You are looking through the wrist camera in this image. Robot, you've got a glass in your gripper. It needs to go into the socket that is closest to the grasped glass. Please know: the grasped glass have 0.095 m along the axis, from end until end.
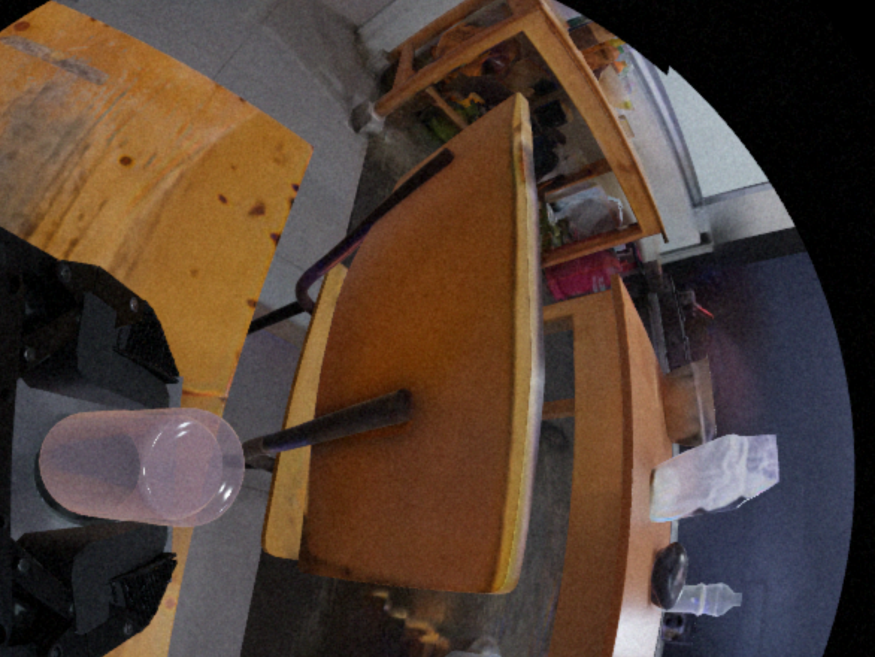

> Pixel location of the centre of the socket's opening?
[90, 474]

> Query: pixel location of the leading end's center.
[93, 463]

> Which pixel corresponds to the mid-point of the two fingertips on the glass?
[164, 467]

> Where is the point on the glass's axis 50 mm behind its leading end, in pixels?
[140, 467]

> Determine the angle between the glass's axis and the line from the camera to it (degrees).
26°

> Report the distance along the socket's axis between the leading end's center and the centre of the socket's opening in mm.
Hard to tell from nearly end-on: probably 0 to 22 mm. A look from the side would settle it.

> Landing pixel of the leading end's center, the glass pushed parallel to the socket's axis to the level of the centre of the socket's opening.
[90, 463]

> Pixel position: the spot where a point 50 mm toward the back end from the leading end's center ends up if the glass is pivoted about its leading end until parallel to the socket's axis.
[106, 464]

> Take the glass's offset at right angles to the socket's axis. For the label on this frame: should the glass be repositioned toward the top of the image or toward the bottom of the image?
Bottom

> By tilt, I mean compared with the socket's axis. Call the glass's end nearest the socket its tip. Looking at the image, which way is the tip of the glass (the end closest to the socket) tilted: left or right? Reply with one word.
left

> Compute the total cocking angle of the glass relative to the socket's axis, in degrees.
19°
